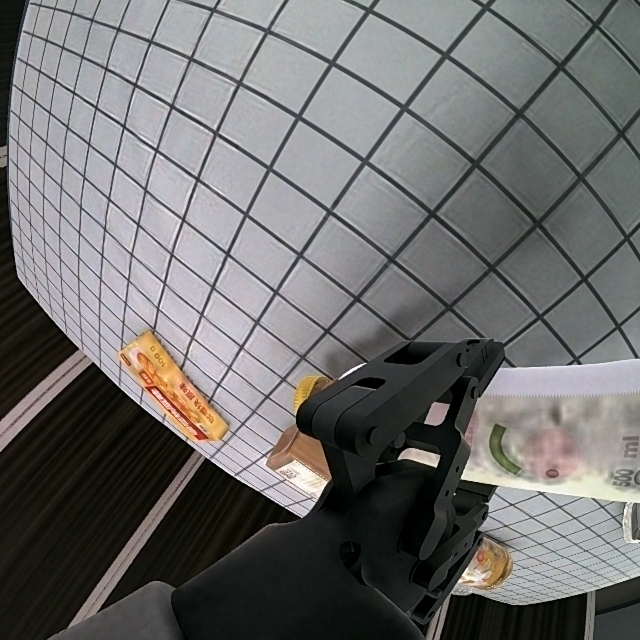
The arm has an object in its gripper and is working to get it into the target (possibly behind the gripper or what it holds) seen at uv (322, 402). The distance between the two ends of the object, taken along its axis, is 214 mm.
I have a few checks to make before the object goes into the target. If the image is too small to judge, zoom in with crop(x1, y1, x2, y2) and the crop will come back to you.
crop(300, 280, 530, 510)
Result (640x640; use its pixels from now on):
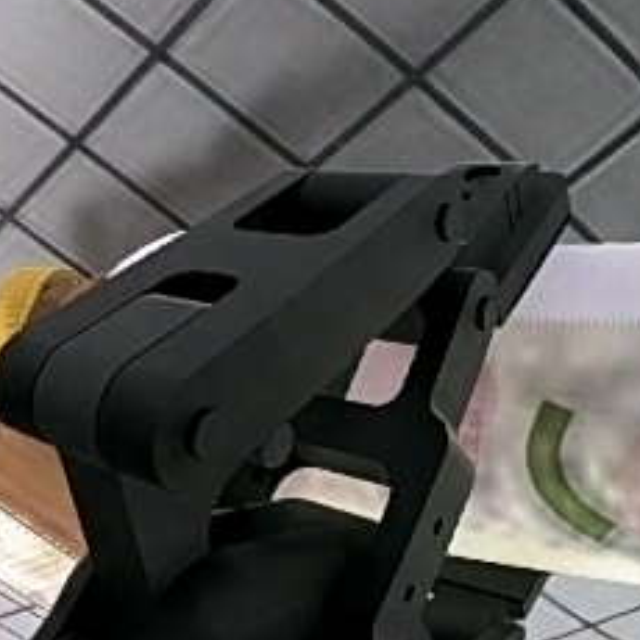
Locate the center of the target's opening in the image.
(62, 340)
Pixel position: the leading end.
(66, 347)
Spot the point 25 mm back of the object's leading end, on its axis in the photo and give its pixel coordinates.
(142, 359)
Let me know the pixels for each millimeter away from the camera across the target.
1.7
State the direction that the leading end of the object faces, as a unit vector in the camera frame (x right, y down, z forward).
[-0.71, 0.06, 0.70]
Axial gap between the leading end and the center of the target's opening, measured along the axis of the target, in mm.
7 mm
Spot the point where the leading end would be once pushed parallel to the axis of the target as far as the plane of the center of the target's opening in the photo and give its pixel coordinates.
(42, 346)
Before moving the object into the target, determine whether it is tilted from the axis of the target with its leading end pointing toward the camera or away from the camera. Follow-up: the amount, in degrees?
17° away
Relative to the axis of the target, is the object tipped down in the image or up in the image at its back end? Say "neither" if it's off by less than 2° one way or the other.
down
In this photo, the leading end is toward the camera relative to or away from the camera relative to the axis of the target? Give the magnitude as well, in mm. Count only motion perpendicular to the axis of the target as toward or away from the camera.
11 mm toward
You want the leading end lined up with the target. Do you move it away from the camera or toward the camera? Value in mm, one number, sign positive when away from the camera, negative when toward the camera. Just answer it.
11
